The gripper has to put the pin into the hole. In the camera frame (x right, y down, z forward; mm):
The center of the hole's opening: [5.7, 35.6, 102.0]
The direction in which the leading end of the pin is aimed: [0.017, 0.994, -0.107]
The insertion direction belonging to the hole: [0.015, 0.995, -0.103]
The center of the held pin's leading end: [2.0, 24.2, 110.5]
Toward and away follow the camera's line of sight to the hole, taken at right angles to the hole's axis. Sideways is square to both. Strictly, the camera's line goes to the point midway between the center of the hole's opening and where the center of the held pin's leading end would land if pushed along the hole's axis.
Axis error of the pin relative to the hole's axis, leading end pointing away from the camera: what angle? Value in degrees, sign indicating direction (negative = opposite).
0

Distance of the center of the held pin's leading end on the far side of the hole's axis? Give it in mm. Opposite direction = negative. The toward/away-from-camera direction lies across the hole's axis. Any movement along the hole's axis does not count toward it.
+7.2

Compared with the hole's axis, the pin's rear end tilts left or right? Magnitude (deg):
0°

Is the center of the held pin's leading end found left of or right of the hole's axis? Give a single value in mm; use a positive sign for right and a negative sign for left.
-3.8
